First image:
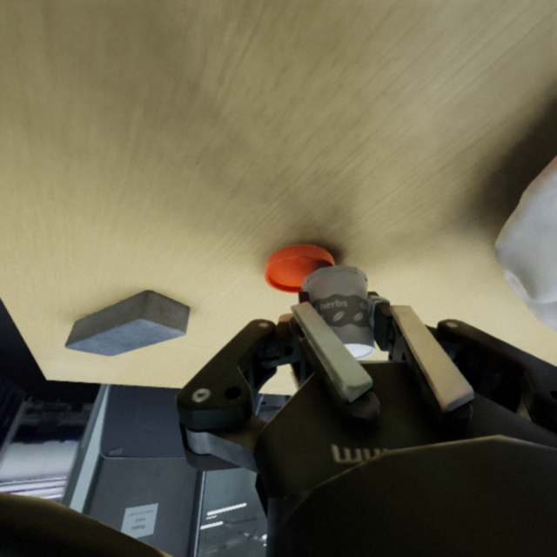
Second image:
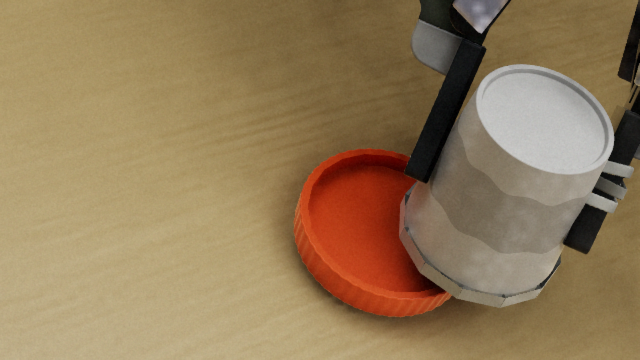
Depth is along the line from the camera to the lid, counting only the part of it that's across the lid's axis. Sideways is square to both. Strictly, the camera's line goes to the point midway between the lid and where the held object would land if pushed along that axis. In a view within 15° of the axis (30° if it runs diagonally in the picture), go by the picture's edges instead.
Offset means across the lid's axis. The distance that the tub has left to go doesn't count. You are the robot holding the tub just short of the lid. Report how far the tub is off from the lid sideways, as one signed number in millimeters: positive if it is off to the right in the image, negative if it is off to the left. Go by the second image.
+22.9 mm
